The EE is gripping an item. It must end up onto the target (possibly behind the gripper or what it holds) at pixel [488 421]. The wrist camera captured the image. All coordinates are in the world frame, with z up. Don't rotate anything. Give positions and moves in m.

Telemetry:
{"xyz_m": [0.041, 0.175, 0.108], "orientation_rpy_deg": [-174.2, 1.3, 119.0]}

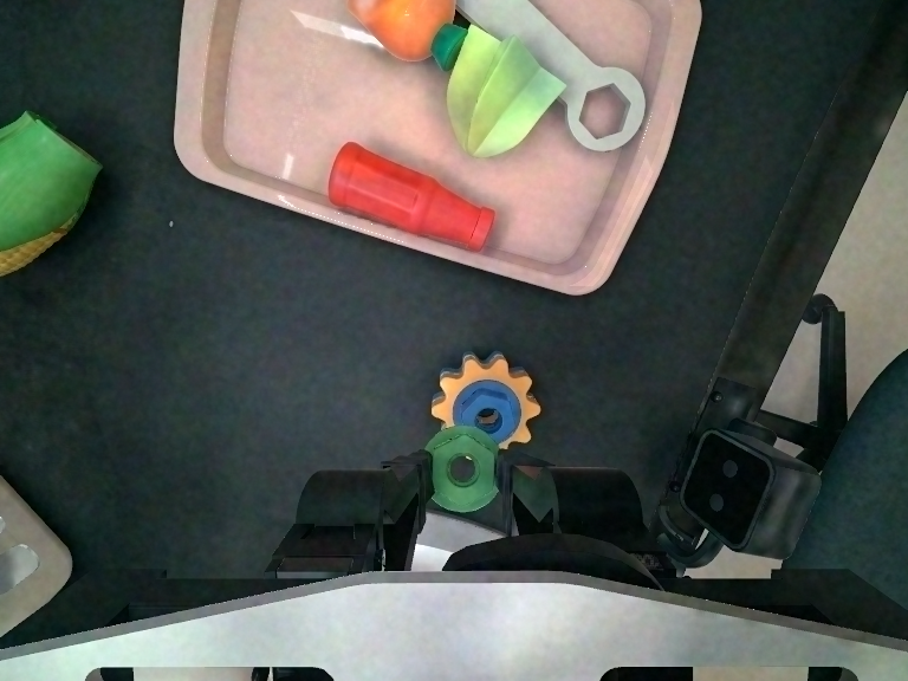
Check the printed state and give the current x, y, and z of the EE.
[0.041, 0.175, 0.108]
